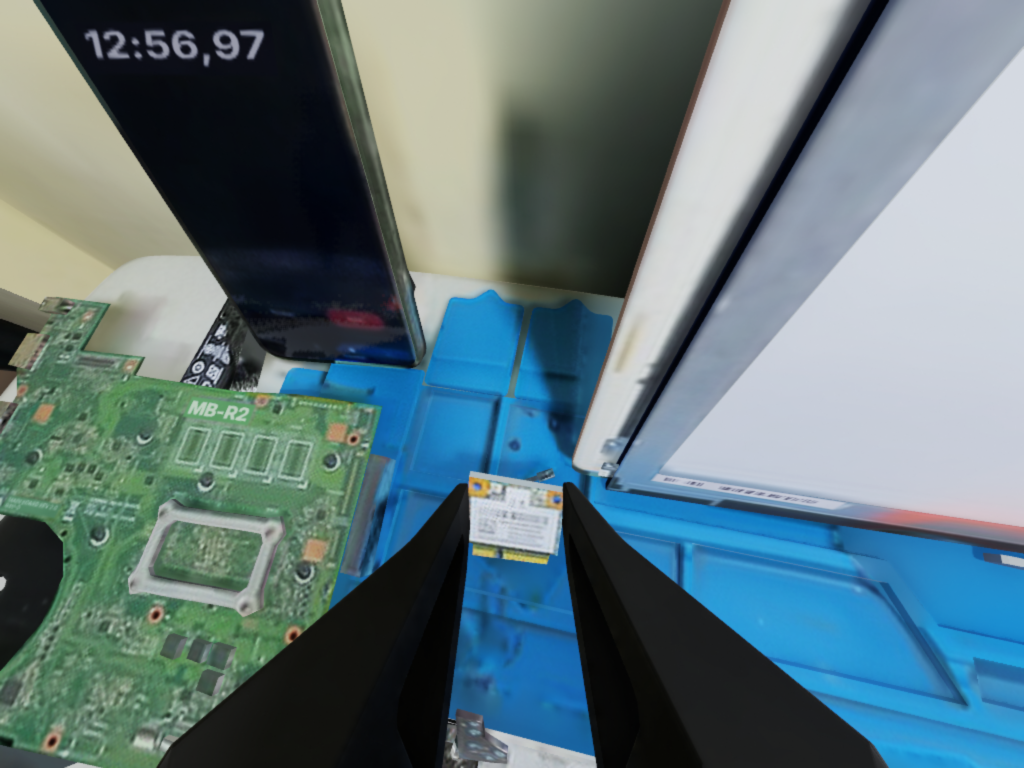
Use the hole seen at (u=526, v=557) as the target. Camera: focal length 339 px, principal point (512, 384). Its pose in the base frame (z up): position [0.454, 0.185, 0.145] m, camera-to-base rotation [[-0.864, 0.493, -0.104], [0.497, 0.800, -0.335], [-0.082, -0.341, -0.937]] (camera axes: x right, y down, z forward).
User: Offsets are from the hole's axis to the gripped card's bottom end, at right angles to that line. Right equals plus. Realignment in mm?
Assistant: 3.2 mm

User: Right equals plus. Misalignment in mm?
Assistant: -3.2 mm

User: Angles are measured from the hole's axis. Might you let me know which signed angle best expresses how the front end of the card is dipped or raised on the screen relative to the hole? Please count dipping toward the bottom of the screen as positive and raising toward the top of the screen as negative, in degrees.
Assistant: -35°

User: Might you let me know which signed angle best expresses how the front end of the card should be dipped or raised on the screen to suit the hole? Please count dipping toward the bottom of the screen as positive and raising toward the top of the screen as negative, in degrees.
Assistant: +35°

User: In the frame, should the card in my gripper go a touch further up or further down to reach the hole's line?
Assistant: down

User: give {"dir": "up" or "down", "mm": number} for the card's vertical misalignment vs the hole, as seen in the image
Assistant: {"dir": "up", "mm": 14.8}

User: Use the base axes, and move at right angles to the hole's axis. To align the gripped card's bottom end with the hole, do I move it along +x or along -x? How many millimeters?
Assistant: +x, 4.6 mm

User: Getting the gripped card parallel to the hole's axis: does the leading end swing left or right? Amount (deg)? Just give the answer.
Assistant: right, 3°

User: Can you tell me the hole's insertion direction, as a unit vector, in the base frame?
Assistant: [0.00, 0.00, -1.00]

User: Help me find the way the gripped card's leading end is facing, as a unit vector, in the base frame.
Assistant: [-0.24, -0.53, -0.81]

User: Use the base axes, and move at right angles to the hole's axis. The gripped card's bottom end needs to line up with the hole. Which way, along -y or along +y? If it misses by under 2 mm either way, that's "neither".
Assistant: +y
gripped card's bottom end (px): (513, 515)
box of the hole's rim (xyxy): [378, 488, 680, 640]
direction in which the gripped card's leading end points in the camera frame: [0.01, -0.27, 0.96]

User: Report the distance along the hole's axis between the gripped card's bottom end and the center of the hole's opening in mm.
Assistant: Can't tell exactly when looking along the axis: about 9 to 24 mm. A side view would help.
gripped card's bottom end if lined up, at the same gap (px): (523, 565)
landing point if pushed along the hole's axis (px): (517, 514)
